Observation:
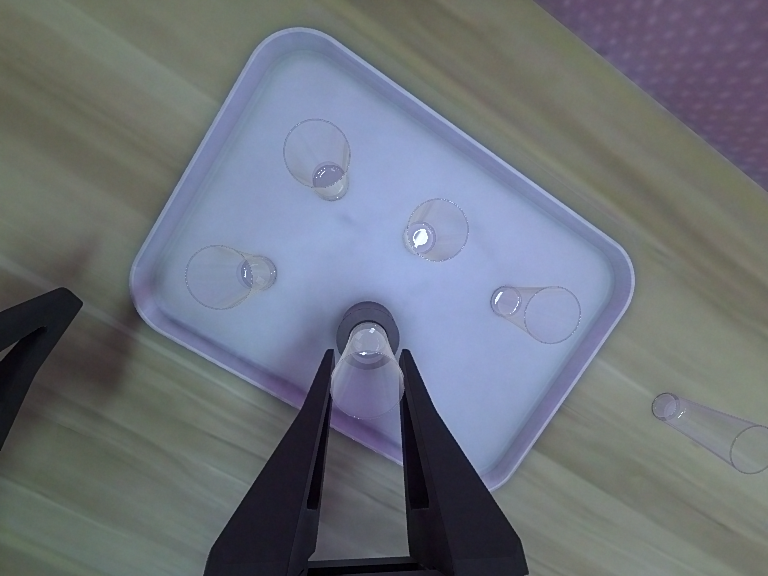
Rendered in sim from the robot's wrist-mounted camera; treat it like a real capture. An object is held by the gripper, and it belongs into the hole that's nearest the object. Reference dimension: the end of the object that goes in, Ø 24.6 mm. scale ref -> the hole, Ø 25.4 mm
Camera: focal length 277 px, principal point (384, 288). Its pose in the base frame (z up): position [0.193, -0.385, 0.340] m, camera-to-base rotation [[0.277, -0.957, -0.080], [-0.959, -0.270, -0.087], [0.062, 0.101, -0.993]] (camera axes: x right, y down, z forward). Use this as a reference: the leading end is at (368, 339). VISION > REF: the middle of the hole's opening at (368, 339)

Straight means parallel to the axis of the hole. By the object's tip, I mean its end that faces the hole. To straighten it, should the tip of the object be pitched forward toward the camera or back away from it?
The tip should be pitched back away from the camera.
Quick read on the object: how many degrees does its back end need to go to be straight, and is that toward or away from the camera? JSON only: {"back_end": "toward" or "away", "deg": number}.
{"back_end": "toward", "deg": 5}
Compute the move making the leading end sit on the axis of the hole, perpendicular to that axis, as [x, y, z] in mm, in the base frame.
[-0.4, 0.1, 0.0]
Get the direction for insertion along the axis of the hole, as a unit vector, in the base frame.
[0.00, 0.00, -1.00]
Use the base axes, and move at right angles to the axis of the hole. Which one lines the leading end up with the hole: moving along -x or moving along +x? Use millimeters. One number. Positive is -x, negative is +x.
0.4
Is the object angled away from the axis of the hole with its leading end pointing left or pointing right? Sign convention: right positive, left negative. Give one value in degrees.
1
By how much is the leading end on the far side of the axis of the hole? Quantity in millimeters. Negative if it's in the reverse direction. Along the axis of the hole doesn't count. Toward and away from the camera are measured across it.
-0.4
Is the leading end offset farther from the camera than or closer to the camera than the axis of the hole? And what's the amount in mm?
closer, 0.4 mm
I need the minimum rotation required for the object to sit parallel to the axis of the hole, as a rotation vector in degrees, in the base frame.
[0, 6, 0]
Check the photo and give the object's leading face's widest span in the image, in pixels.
38 px
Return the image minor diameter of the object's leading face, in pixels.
35 px
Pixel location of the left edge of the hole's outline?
(348, 340)
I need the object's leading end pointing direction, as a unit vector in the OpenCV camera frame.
[-0.04, -0.19, 0.98]
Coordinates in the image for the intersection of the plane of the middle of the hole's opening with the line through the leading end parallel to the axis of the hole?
(368, 338)
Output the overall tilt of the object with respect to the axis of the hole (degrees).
6 deg
